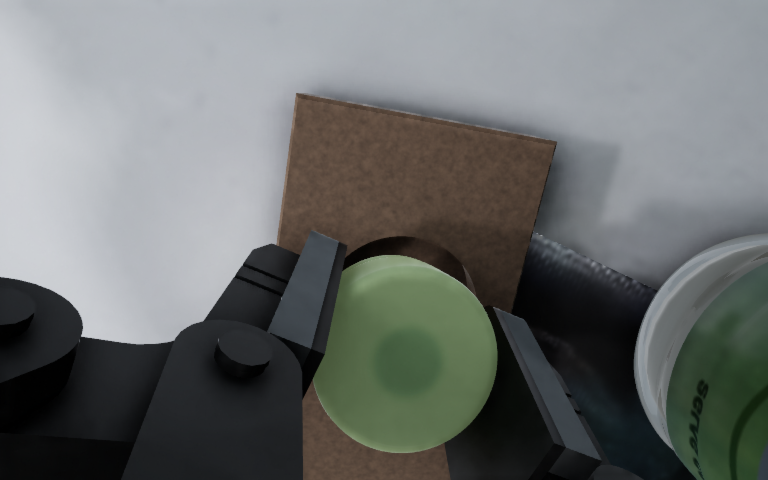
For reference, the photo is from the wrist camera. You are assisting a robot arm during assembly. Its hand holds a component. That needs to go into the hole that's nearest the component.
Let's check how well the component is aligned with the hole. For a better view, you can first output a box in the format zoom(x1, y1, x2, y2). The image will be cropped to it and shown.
zoom(150, 90, 540, 480)
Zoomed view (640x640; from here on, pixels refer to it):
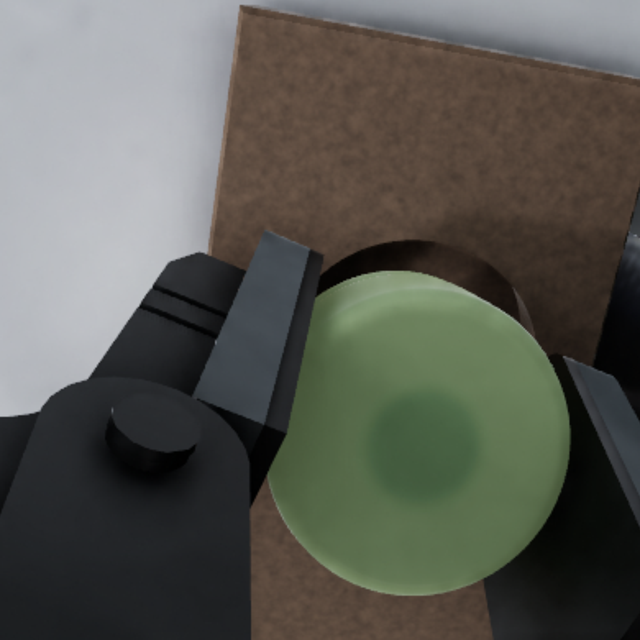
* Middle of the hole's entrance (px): (409, 363)
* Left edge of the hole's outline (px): (283, 383)
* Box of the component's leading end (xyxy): [261, 270, 520, 529]
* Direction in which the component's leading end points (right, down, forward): [-0.14, -0.05, 0.99]
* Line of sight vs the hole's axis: 24°
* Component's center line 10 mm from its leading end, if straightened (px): (400, 446)
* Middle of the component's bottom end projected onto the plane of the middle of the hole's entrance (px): (385, 336)
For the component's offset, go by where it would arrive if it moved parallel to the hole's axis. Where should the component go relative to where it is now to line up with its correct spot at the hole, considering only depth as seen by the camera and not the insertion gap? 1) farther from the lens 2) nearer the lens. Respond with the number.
1
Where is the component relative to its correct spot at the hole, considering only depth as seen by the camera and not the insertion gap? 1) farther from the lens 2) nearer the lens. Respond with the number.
2
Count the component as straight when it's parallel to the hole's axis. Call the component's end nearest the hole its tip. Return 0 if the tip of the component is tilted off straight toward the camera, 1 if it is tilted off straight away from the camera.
1
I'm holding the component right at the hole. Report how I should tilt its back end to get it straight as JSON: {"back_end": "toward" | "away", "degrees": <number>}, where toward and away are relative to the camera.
{"back_end": "away", "degrees": 12}
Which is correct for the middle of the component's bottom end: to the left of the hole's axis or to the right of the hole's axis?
Left
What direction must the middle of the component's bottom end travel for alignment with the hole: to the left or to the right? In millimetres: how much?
2.6 mm right
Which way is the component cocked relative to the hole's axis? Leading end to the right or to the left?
Left
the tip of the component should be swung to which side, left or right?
right
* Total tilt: 14°
